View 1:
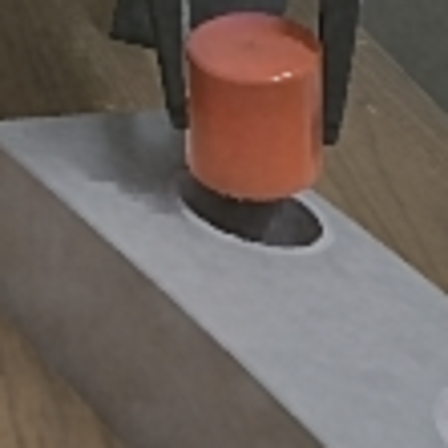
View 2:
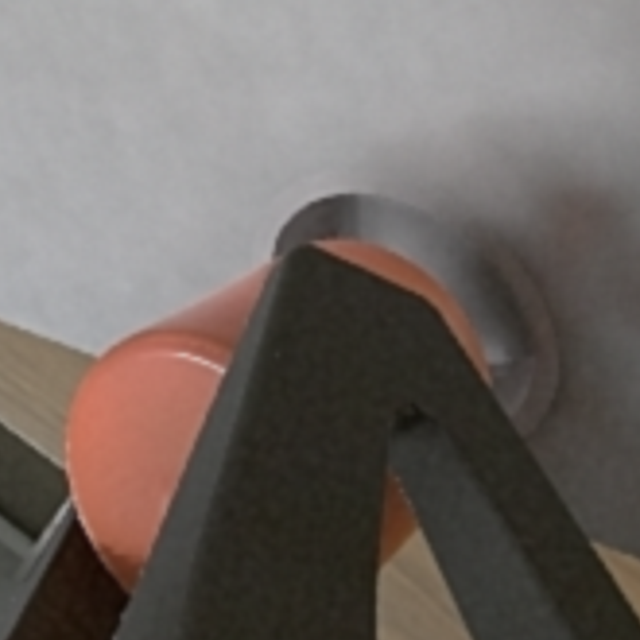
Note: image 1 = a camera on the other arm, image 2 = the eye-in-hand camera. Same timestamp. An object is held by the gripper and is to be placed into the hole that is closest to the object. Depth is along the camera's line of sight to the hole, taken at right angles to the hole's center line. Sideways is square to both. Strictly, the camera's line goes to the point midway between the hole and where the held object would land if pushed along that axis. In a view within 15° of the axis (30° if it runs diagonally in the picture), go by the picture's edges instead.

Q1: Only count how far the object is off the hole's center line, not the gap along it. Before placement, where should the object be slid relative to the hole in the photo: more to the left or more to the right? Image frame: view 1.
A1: It should be slid more to the right.
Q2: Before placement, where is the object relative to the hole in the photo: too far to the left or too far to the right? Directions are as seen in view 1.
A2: It's too far to the left.
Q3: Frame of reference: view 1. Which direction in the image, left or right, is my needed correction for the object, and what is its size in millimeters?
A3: Right, 1.8 mm
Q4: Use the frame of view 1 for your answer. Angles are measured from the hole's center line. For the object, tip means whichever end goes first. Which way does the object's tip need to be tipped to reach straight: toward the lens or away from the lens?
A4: Toward the lens, by 13°.
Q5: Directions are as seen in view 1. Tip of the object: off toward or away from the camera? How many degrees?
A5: Away, 13°
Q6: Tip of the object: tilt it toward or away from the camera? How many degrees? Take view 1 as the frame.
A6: Toward, 13°
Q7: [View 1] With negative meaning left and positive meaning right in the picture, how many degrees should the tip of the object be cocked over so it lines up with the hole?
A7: -12°
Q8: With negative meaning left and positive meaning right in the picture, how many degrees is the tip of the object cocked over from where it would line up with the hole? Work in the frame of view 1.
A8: 12°
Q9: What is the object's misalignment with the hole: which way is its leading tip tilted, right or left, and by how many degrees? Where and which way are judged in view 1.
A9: Right, 12 degrees
